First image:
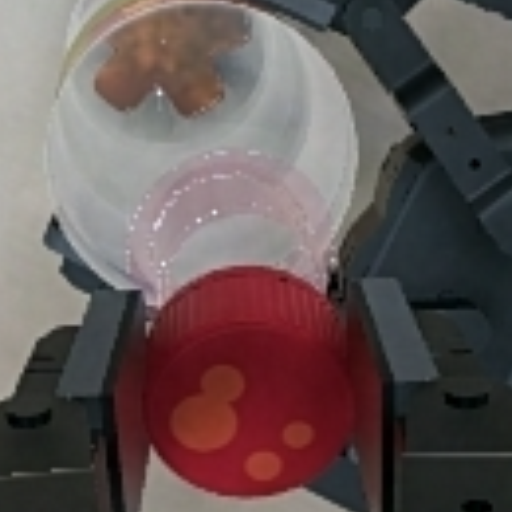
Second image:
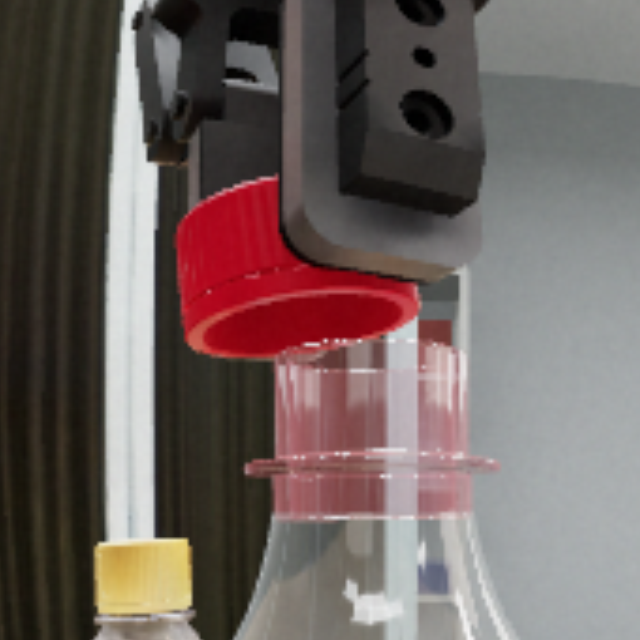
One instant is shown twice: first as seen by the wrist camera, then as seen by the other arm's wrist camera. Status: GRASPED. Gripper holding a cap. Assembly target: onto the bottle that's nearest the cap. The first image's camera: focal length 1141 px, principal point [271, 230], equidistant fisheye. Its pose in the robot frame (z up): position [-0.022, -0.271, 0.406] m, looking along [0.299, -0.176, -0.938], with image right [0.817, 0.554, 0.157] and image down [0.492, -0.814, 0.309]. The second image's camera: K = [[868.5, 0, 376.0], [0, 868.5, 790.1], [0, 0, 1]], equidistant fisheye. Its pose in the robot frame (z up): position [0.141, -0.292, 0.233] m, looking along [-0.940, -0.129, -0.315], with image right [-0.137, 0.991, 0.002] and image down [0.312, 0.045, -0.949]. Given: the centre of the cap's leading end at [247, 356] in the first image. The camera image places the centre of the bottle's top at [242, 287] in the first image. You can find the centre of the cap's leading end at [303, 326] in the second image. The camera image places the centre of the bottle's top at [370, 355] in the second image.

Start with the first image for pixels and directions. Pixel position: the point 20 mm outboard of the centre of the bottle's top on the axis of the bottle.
[263, 343]
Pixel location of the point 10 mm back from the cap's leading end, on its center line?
[249, 393]
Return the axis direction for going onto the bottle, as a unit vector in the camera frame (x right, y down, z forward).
[-0.16, -0.31, 0.94]
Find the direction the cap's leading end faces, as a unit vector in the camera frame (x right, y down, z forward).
[-0.05, -0.40, 0.91]
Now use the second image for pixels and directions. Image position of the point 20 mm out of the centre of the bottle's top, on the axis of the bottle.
[371, 214]
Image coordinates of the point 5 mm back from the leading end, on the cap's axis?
[298, 289]
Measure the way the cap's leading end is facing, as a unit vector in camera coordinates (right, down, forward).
[0.13, 0.96, 0.26]
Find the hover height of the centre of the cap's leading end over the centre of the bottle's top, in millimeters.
3.2
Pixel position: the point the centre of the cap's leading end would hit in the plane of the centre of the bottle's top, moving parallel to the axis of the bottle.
[303, 350]
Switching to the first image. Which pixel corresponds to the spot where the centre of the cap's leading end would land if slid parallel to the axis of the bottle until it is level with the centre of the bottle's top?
[244, 347]
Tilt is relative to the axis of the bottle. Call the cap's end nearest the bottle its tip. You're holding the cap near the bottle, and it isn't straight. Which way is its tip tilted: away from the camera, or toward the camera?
toward
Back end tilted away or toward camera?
away
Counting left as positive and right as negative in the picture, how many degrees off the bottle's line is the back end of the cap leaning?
7°
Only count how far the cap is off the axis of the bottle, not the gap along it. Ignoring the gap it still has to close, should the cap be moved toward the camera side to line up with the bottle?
Yes
